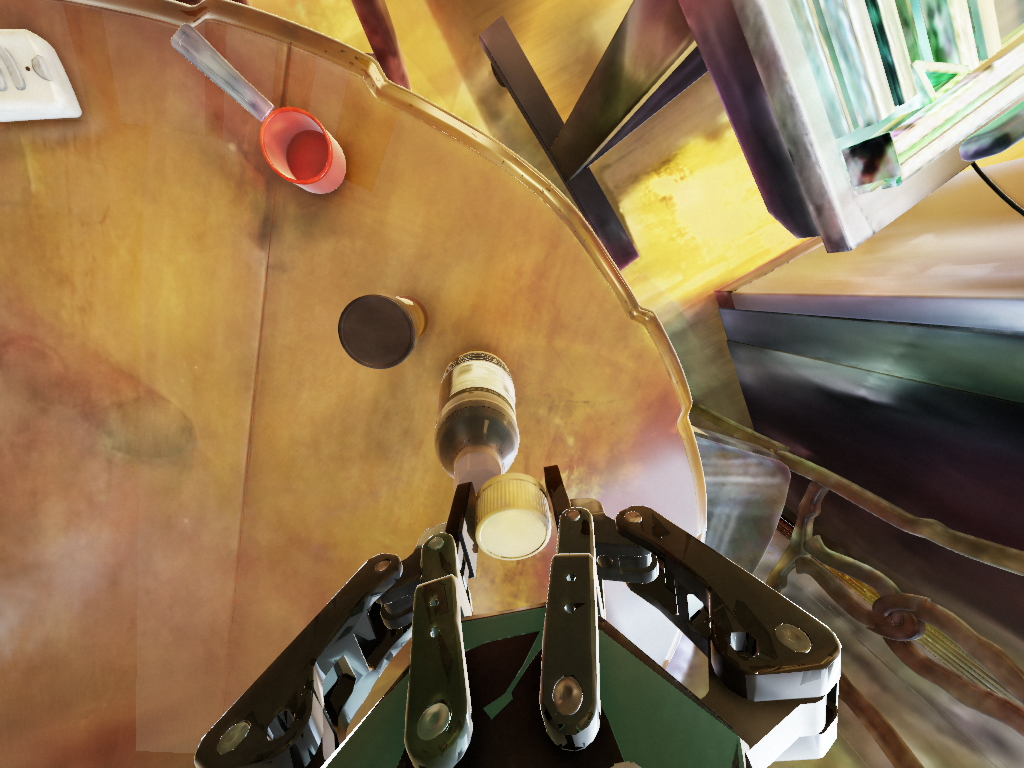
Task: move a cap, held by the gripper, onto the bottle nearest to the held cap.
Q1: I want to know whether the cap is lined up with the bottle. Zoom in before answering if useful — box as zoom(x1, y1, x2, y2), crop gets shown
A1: zoom(420, 390, 620, 590)
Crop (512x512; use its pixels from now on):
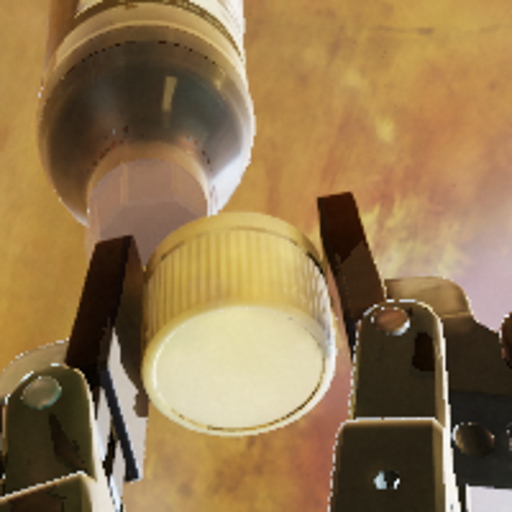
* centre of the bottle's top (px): (155, 257)
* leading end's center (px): (234, 283)
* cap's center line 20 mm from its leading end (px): (241, 374)
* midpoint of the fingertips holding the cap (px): (232, 260)
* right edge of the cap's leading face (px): (325, 275)
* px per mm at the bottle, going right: 5.3
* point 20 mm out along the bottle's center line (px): (158, 324)
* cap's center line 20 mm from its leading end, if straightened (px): (247, 357)
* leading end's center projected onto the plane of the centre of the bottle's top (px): (228, 252)
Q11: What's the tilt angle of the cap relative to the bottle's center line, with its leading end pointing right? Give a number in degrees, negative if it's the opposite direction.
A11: 4
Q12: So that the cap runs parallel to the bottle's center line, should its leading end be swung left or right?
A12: left
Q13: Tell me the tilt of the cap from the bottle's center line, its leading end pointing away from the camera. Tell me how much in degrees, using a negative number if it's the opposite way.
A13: -10
